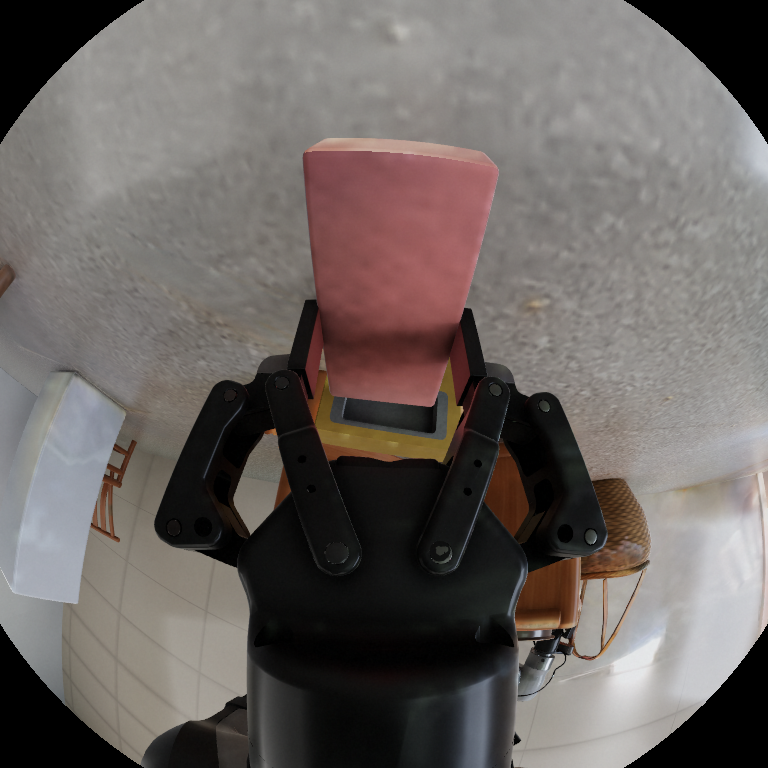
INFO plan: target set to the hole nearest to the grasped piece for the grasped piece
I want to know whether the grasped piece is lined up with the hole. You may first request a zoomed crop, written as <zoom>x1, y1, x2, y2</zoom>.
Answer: <zoom>240, 40, 630, 430</zoom>
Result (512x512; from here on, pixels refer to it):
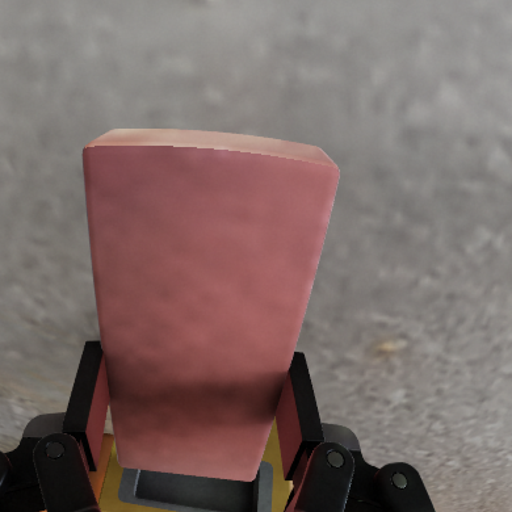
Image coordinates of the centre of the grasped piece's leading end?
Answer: (188, 453)
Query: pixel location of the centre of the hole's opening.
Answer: (198, 481)
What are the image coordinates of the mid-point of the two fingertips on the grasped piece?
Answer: (194, 356)
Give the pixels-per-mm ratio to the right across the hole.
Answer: 1.9
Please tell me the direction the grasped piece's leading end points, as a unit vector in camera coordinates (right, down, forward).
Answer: [-0.05, 0.59, 0.80]
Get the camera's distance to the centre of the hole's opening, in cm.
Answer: 21.2 cm
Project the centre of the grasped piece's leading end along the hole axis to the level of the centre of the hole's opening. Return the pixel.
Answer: (182, 482)
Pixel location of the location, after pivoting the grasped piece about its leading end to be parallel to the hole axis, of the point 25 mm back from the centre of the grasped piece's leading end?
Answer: (195, 422)
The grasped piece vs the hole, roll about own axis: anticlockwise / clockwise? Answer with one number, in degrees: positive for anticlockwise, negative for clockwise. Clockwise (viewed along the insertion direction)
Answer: 1.3
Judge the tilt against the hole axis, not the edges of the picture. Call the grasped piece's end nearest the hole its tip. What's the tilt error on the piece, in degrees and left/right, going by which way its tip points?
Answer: 4.7° right
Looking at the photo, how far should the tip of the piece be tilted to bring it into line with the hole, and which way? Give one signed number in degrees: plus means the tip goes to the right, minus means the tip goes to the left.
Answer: -4.7°
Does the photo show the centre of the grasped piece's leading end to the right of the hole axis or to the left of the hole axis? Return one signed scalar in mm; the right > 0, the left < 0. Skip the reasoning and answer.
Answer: -7.9
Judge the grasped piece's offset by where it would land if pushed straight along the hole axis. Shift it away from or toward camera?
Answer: Away
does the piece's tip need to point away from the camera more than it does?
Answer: yes
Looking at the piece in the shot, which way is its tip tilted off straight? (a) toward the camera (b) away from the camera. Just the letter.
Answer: a
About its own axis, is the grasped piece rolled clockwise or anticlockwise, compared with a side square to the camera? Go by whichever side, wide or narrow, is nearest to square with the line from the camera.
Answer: clockwise
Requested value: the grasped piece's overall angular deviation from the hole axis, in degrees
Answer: 7.5
